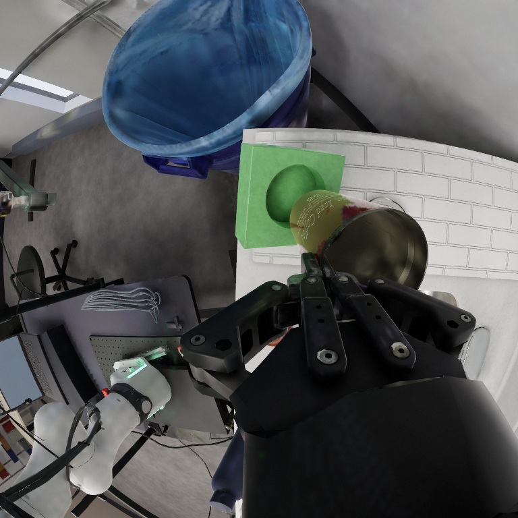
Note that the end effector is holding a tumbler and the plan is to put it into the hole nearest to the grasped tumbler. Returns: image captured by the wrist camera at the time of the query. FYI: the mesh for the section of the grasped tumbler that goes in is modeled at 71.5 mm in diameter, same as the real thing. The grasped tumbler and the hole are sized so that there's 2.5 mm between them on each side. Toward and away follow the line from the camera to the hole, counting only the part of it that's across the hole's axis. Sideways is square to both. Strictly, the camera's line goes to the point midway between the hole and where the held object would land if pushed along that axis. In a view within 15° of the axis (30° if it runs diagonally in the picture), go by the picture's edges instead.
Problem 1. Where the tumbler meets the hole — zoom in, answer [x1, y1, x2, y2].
[228, 90, 518, 380]
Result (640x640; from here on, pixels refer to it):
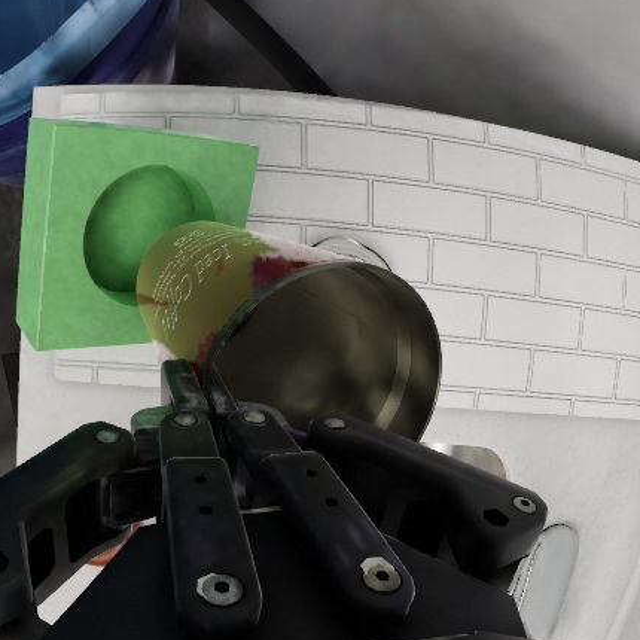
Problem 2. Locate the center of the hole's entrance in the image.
(152, 237)
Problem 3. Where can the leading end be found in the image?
(200, 286)
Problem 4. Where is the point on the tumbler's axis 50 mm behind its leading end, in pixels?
(232, 314)
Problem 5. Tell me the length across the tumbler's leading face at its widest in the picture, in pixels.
130 px
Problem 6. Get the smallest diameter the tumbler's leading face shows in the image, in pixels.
122 px
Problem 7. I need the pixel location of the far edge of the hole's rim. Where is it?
(202, 270)
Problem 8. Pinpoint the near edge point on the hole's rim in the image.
(95, 201)
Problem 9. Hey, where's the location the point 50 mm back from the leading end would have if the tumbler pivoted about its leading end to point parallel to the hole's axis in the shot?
(257, 325)
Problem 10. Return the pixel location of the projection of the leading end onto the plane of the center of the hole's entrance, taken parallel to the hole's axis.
(185, 275)
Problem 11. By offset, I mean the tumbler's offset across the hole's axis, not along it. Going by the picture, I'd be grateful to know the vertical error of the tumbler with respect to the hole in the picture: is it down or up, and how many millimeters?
Down, 7.6 mm
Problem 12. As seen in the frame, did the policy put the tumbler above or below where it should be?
Below
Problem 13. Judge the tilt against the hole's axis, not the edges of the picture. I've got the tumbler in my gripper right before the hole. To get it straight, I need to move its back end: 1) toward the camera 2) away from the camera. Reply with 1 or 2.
2
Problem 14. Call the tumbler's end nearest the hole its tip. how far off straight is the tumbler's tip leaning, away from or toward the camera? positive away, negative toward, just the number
+17°
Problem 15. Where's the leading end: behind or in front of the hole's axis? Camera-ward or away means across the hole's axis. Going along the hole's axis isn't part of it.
behind
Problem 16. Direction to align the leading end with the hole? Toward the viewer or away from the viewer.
toward
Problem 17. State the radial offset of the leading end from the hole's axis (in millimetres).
31.6 mm
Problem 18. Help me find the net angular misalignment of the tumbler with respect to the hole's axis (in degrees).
17°
